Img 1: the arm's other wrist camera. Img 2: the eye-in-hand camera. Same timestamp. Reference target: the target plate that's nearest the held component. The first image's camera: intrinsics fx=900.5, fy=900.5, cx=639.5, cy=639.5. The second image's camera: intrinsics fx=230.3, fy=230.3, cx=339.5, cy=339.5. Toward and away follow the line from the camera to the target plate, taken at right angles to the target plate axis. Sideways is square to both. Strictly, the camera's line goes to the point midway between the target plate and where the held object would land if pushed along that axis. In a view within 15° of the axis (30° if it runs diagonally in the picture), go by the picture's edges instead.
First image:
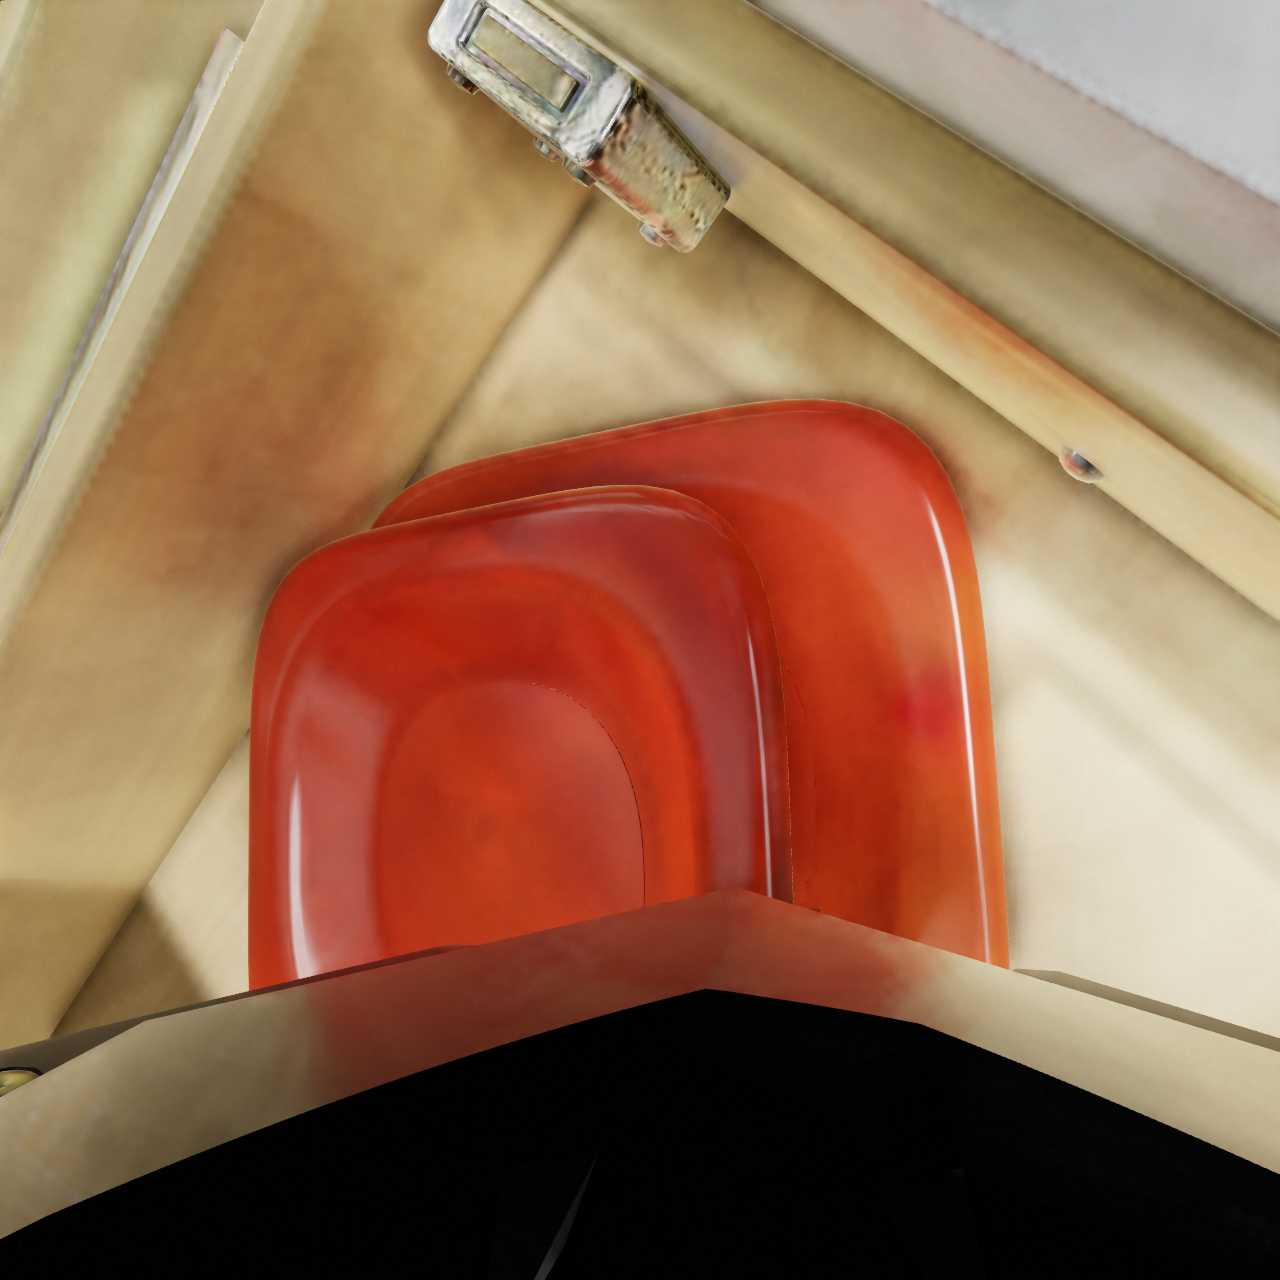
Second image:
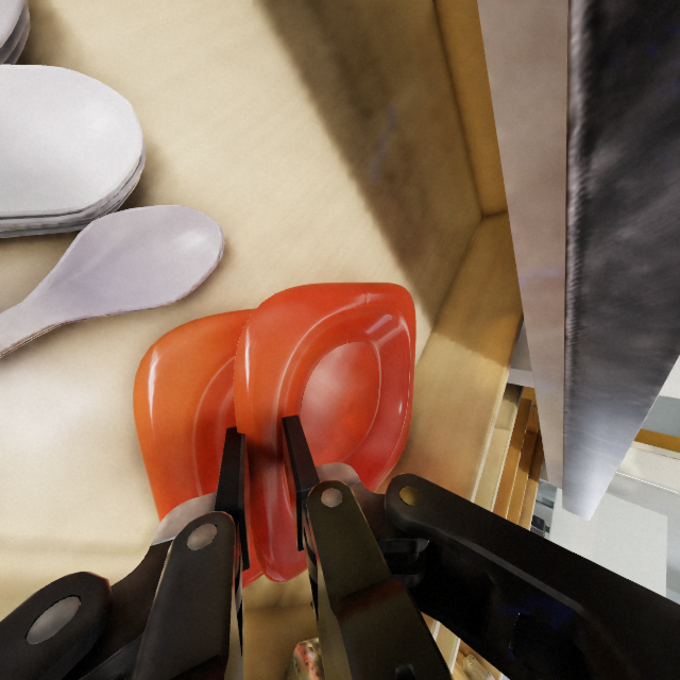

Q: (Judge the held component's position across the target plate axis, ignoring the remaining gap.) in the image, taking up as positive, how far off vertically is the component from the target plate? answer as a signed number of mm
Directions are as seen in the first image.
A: -7.3 mm
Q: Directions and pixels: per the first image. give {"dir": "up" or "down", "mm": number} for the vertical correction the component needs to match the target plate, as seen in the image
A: {"dir": "up", "mm": 7.3}
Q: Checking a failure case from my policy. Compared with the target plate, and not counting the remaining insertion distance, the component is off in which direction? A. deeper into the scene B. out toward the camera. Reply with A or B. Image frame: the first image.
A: A
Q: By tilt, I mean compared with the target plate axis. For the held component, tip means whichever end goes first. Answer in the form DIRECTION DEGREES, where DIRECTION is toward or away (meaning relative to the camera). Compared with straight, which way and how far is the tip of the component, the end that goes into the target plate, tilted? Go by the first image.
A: toward 5.4
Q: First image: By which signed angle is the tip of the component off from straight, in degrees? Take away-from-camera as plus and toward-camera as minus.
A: -5.4°
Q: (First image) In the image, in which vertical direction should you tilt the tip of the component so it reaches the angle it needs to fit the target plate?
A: Up
